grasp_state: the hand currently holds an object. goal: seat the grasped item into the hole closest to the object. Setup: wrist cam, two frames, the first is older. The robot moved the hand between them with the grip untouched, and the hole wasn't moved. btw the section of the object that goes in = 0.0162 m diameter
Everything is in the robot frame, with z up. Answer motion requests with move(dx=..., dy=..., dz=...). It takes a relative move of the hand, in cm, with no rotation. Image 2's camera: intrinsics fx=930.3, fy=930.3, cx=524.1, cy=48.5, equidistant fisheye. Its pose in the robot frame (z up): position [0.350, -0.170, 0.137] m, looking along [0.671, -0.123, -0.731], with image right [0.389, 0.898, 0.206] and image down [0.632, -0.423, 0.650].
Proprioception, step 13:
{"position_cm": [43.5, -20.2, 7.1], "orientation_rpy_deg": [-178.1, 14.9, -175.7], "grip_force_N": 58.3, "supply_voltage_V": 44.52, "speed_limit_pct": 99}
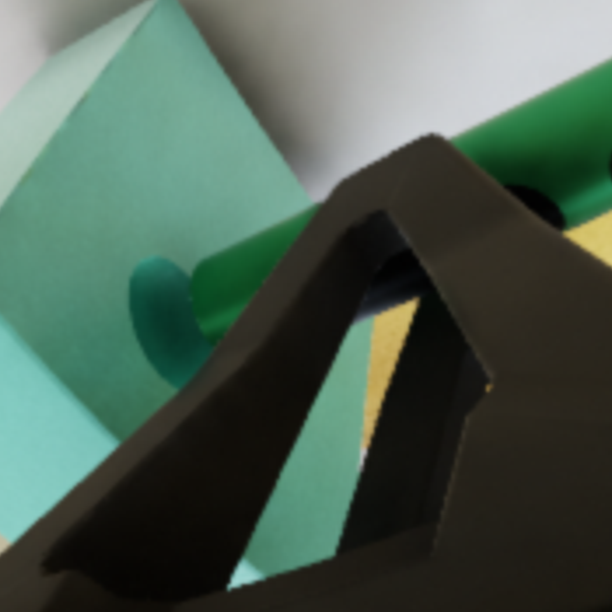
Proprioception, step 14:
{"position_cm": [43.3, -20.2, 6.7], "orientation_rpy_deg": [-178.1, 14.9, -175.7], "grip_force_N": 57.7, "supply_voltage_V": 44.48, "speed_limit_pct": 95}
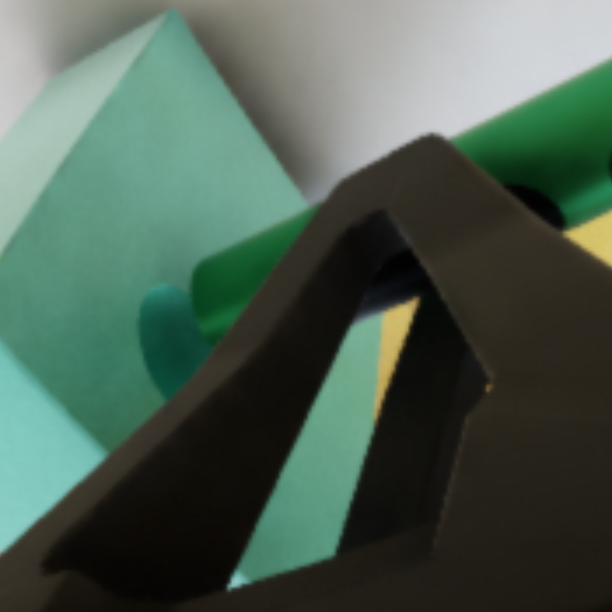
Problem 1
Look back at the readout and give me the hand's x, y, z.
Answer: [43.3, -20.2, 6.7]
